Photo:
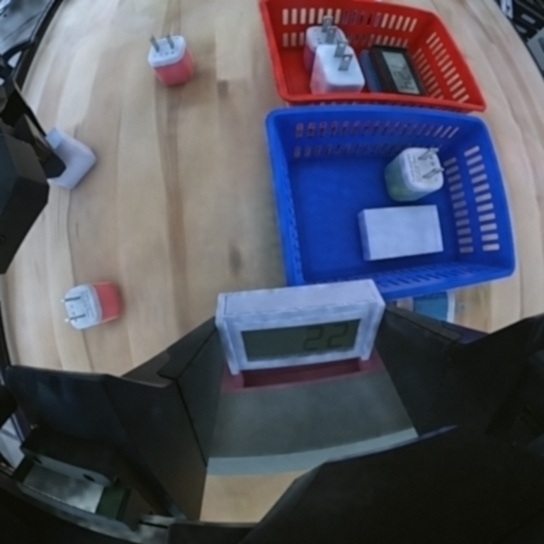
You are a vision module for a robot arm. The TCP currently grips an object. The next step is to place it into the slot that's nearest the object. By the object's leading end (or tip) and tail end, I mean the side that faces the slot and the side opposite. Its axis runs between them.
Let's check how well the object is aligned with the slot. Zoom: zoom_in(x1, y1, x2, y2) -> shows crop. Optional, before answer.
zoom_in(160, 230, 430, 500)
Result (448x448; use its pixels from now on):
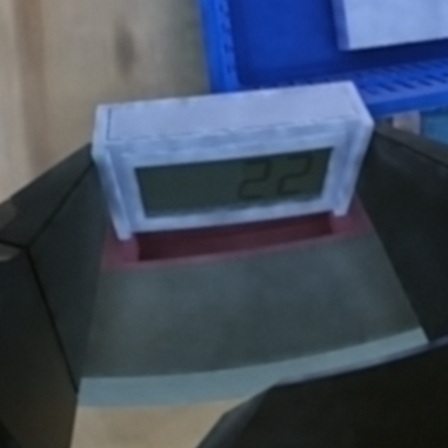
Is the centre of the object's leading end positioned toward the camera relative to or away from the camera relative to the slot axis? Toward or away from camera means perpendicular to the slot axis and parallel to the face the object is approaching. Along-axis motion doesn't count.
toward
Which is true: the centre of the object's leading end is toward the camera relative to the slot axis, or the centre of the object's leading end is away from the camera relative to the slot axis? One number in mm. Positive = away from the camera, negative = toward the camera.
-3
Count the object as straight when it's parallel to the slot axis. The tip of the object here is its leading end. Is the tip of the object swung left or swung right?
It's swung left.
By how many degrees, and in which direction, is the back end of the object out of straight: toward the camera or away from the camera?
5°, toward the camera
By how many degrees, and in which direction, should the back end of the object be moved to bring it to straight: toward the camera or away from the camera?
5°, away from the camera
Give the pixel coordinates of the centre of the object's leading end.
[231, 207]
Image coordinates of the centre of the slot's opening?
[235, 221]
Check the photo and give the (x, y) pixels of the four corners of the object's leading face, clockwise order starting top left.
[120, 194], [330, 172], [346, 215], [119, 240]
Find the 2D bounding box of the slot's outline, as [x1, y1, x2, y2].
[122, 178, 354, 263]
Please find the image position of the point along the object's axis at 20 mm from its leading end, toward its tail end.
[232, 157]
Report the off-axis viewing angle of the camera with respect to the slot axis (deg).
38
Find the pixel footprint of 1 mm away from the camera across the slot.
2.8
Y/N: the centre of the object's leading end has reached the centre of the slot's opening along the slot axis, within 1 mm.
no
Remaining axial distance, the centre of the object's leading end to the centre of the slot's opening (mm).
10 mm
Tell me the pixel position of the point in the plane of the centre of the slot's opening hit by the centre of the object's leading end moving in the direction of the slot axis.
[233, 230]
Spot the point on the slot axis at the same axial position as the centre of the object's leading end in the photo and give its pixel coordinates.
[233, 199]
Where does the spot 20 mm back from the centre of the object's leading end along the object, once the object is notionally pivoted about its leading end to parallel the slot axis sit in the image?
[226, 152]
